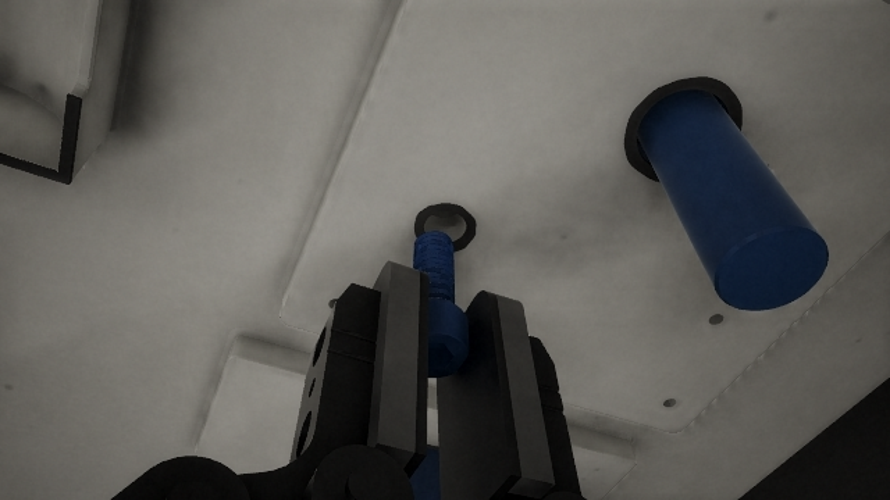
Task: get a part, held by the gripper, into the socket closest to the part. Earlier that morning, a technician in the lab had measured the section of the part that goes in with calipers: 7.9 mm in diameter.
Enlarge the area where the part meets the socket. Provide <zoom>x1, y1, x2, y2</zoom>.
<zoom>310, 130, 550, 370</zoom>
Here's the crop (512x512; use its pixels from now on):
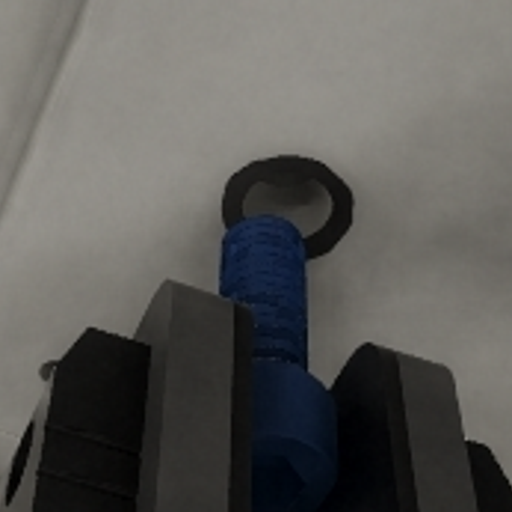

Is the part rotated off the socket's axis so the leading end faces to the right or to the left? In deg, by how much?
Right, 1°

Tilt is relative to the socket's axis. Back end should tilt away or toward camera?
toward

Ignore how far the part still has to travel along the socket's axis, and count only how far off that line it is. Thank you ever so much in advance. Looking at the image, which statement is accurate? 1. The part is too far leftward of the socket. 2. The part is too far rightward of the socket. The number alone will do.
1

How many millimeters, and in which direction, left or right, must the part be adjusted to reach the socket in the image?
2 mm, right
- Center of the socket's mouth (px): [287, 210]
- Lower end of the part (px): [263, 247]
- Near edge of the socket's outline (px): [286, 172]
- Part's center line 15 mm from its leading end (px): [262, 366]
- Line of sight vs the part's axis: 42°
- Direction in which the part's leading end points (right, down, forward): [-0.01, -0.68, 0.74]
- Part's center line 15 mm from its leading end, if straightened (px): [265, 356]
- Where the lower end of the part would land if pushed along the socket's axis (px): [262, 210]
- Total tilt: 5°
